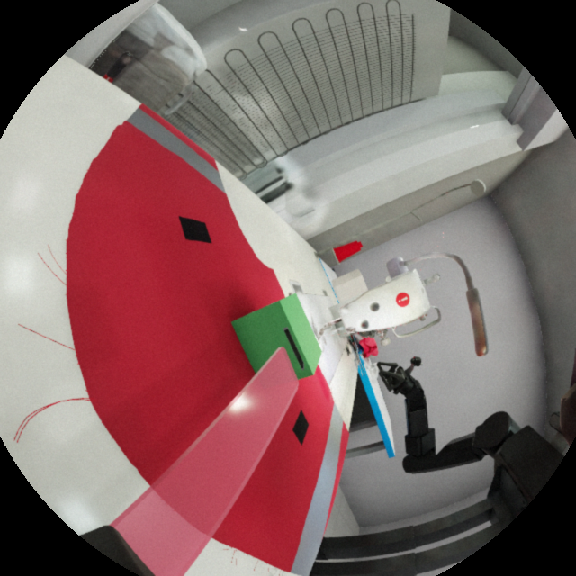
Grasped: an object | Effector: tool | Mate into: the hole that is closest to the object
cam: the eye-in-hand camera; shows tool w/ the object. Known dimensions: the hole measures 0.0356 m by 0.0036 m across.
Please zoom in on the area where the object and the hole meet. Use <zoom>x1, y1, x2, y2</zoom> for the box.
<zoom>130, 280, 380, 530</zoom>
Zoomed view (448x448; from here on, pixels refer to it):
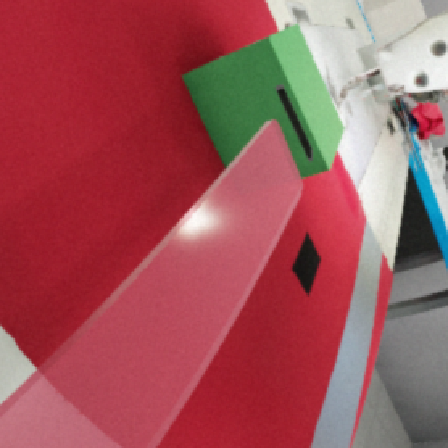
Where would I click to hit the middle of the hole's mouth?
(296, 124)
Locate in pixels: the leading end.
(288, 155)
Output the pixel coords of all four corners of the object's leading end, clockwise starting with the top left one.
(271, 120), (277, 118), (305, 187), (299, 188)
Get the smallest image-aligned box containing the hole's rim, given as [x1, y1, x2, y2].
[277, 87, 311, 157]
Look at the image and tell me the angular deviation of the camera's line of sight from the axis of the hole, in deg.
25°
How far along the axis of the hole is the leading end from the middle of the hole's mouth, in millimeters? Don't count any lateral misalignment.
28.5 mm
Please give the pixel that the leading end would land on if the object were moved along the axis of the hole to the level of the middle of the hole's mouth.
(305, 129)
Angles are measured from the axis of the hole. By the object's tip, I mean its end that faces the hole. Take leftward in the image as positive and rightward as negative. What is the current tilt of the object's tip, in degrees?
-2°
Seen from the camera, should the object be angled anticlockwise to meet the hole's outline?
Yes
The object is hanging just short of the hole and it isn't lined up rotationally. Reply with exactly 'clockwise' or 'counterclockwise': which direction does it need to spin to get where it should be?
counterclockwise
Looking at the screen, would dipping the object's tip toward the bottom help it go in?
Yes
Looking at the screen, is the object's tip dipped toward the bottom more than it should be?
No
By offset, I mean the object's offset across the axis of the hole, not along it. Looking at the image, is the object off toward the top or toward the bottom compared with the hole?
It's off toward the bottom of the image.
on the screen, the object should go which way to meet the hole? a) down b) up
b
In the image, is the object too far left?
No
